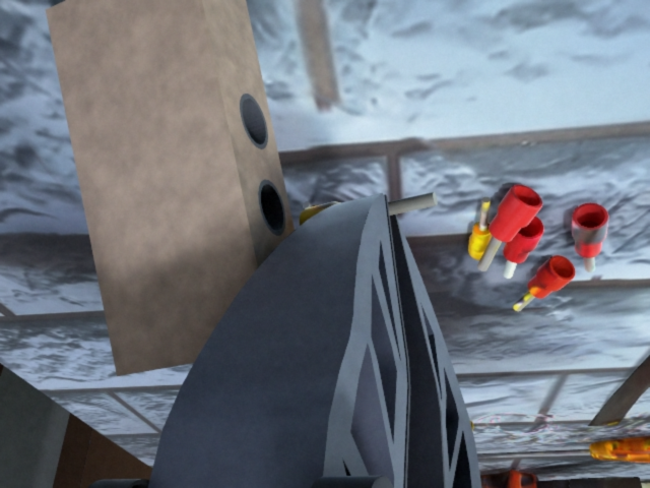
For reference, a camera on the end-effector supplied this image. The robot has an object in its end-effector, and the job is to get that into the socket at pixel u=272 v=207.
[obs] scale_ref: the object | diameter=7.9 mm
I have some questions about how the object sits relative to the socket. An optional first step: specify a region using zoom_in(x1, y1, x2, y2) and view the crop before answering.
zoom_in(160, 100, 450, 390)
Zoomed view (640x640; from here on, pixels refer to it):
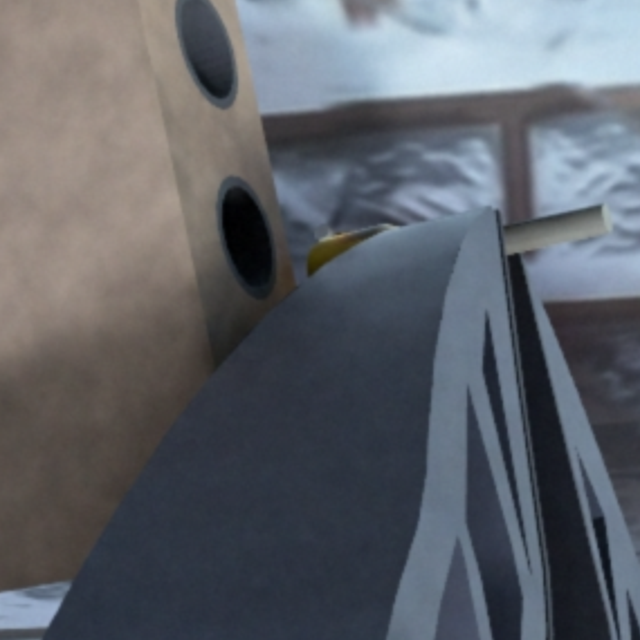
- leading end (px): (327, 282)
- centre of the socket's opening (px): (247, 237)
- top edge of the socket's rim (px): (234, 185)
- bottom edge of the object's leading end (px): (338, 323)
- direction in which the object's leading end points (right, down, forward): [-0.87, 0.20, 0.45]
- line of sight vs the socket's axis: 66 degrees
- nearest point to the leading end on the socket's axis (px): (276, 230)
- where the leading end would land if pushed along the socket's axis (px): (301, 288)

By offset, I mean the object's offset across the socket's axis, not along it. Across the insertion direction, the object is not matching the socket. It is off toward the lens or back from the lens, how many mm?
Back from the lens, 9 mm.

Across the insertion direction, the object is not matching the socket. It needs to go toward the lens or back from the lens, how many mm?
Toward the lens, 9 mm.

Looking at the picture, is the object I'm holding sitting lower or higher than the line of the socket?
lower

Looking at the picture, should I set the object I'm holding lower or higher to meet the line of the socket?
higher

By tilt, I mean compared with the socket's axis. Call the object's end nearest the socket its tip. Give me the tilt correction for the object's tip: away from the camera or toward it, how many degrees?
Toward the camera, 7°
